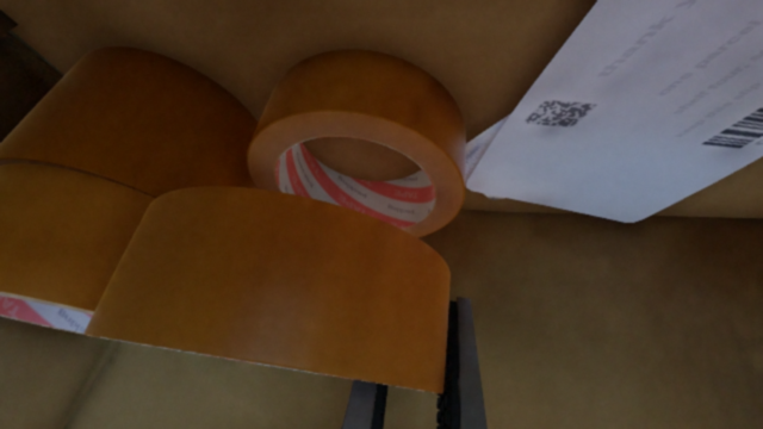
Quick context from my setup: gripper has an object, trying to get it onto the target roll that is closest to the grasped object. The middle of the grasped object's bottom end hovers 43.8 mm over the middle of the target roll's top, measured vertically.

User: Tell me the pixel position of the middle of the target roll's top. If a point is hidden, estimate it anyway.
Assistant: (355, 193)
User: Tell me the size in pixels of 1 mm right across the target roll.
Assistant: 2.1
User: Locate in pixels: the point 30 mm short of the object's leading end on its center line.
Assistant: (284, 349)
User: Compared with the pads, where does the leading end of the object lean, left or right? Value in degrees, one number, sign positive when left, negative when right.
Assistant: 0
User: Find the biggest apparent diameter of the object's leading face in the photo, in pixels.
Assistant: 308 px
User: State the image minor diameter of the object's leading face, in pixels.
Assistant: 93 px
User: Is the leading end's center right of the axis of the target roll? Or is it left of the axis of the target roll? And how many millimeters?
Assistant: Left, 13 mm
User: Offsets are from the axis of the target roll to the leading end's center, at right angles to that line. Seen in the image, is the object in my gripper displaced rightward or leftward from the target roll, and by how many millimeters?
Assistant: Leftward, 13 mm
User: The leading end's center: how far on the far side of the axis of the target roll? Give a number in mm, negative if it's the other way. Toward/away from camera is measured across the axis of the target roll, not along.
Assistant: -16
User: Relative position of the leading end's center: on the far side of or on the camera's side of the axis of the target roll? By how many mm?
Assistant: Camera's side, 16 mm
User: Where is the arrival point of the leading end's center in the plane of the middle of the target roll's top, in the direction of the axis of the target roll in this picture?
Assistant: (331, 166)
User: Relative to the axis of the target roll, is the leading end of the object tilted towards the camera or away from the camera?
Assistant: Towards
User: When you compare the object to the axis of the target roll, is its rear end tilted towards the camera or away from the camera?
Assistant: Away
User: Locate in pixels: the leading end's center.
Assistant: (306, 260)
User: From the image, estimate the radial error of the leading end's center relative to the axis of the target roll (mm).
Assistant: 21 mm
